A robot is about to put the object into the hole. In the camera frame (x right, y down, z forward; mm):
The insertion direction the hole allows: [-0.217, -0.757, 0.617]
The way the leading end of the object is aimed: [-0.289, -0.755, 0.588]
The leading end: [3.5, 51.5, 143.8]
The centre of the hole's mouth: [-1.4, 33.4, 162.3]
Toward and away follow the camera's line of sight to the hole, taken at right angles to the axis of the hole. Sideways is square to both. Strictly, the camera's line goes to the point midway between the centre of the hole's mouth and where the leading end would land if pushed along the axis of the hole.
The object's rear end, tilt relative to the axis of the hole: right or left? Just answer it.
Right
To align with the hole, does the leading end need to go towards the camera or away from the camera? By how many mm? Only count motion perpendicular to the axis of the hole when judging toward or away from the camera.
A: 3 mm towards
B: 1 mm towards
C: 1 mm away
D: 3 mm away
D
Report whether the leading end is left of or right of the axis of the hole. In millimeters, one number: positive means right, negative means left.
0
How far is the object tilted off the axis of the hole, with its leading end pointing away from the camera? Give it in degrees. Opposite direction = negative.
-2
